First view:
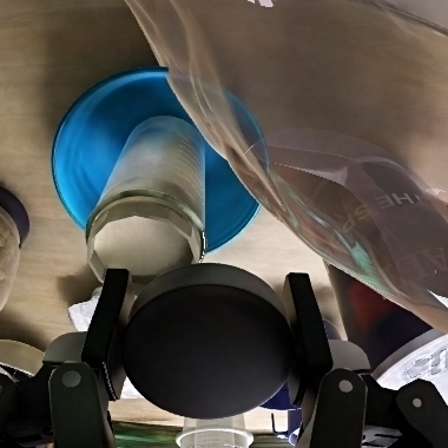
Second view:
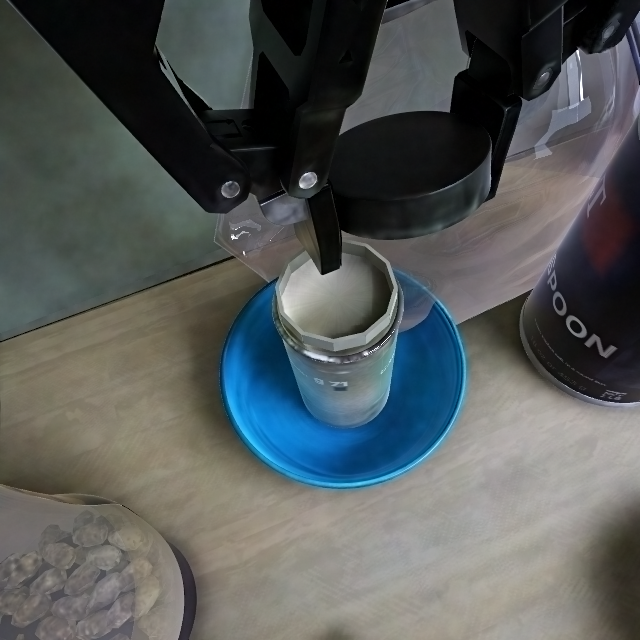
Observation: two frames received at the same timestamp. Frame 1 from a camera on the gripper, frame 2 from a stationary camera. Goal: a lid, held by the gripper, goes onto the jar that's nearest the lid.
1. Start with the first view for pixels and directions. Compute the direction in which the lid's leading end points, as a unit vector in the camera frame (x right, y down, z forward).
[0.01, -0.43, 0.91]
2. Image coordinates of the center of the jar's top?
(141, 260)
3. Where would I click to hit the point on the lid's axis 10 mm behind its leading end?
(208, 357)
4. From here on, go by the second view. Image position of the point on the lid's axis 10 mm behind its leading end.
(399, 158)
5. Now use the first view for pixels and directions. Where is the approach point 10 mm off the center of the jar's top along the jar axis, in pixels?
(137, 278)
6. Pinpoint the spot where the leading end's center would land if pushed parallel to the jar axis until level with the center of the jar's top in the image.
(207, 260)
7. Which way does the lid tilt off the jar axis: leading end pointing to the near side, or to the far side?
far side
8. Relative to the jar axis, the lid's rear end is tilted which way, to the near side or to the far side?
near side
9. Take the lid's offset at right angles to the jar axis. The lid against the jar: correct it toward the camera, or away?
away
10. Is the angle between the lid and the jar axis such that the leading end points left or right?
right
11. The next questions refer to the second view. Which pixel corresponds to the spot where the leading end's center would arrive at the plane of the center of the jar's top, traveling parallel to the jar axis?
(396, 257)
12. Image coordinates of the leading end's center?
(403, 188)
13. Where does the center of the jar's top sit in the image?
(335, 286)
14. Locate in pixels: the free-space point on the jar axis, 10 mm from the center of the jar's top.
(334, 271)
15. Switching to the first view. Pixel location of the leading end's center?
(208, 336)
